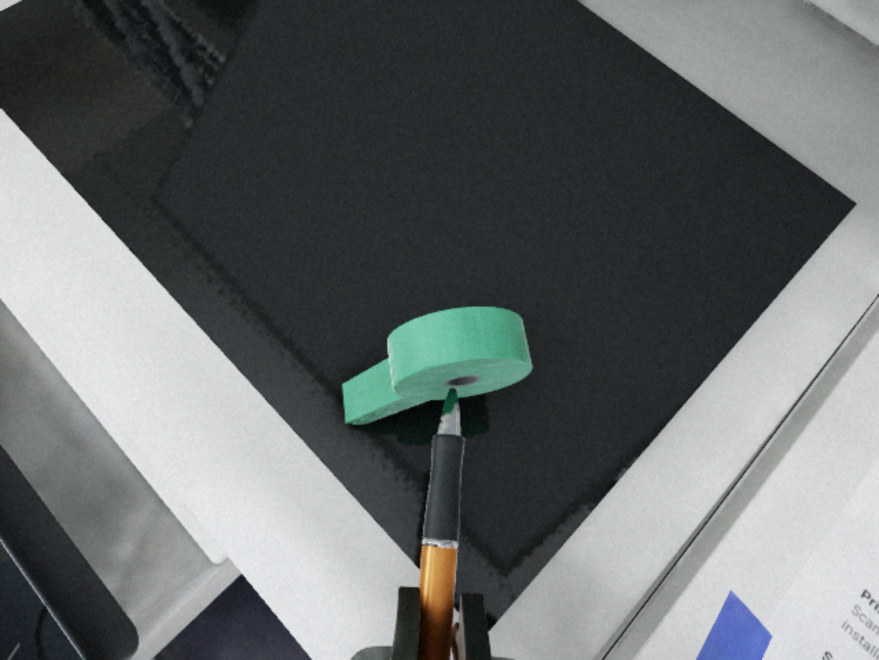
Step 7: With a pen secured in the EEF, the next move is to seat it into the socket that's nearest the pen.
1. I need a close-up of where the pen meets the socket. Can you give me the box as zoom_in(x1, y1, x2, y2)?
zoom_in(350, 350, 490, 490)
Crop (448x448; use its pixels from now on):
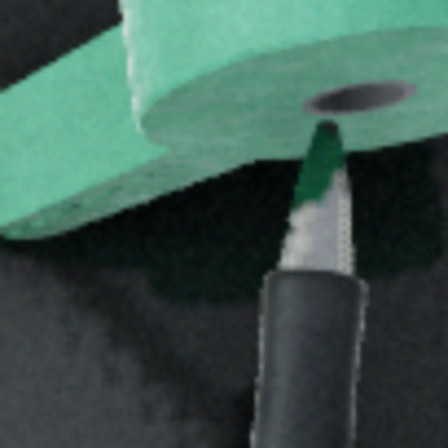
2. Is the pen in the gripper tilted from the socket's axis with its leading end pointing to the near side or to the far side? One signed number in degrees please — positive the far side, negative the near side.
2
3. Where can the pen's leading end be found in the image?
[328, 123]
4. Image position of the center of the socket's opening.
[359, 98]
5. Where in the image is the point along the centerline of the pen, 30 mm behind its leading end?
[306, 386]
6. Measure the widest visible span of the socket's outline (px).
95 px
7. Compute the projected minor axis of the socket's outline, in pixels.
25 px
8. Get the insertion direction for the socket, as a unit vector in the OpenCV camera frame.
[-0.14, -0.93, 0.35]
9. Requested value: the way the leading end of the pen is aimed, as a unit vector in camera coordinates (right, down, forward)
[0.09, -0.93, 0.36]
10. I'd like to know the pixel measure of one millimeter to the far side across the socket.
2.2
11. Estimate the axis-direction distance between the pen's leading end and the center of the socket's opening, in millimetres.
2.4 mm
